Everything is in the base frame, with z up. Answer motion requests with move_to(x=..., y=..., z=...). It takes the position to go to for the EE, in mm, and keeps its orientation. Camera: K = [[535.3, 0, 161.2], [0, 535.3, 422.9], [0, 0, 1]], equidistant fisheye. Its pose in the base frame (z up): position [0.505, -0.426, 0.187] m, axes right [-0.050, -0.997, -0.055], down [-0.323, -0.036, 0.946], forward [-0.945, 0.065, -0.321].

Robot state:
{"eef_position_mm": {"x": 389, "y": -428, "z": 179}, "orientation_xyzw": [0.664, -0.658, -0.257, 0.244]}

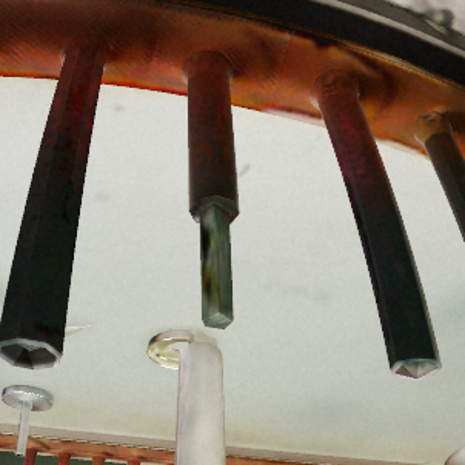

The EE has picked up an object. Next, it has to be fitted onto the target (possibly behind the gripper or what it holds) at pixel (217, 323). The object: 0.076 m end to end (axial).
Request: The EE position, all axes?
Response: {"x": 389, "y": -428, "z": 179}
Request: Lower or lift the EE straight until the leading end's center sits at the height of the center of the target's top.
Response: move_to(x=389, y=-428, z=172)
